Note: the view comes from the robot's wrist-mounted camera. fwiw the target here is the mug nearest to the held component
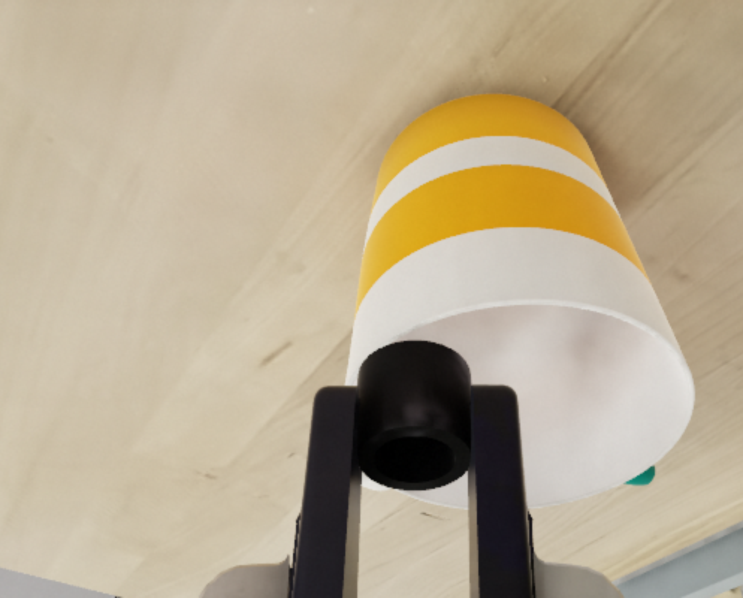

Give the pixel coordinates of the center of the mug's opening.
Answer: (513, 423)
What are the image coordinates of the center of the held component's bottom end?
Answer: (414, 379)
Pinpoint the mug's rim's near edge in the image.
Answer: (513, 303)
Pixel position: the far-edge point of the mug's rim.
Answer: (512, 508)
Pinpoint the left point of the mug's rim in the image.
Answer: (348, 433)
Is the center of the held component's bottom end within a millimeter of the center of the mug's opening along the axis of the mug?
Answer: No
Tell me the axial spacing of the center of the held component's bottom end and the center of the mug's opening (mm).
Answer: 5.8
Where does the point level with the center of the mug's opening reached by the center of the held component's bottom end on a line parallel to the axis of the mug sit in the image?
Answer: (414, 355)
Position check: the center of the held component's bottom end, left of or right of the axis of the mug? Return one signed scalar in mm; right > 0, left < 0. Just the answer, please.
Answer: -18.3
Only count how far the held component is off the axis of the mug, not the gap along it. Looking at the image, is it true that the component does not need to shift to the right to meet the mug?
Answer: No
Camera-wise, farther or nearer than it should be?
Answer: Nearer
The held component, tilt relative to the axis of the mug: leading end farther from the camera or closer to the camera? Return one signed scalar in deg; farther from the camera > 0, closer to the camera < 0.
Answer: 0.9
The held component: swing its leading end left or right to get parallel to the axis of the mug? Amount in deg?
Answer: 0.0°
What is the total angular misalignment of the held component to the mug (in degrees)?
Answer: 0.9
